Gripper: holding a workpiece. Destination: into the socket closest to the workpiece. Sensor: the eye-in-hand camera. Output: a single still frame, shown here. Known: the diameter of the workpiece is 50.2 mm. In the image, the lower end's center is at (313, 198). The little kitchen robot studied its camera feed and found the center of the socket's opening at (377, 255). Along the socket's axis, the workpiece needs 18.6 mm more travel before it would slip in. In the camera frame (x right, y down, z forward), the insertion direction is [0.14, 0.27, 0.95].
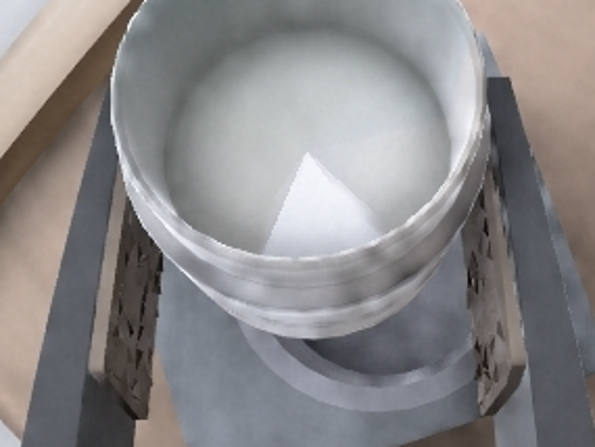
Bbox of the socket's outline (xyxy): [247, 126, 509, 387]
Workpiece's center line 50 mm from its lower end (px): (296, 78)
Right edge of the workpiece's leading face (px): (454, 198)
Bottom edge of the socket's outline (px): (378, 387)
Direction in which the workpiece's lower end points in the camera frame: [0.05, 0.40, 0.92]
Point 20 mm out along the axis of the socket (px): (372, 246)
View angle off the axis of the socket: 5°
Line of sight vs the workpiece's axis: 17°

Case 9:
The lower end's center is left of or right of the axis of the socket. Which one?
Left

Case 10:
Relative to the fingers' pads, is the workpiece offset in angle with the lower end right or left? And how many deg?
0°

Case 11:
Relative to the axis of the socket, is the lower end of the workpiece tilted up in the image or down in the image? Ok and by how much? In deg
Down, 8°

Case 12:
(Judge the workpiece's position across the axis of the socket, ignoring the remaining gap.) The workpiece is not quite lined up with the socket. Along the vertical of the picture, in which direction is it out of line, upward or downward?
Upward

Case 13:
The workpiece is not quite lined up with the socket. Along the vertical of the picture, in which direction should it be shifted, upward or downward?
Downward

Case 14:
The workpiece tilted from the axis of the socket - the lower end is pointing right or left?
Left

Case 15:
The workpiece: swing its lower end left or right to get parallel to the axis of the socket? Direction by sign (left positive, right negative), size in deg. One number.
-5
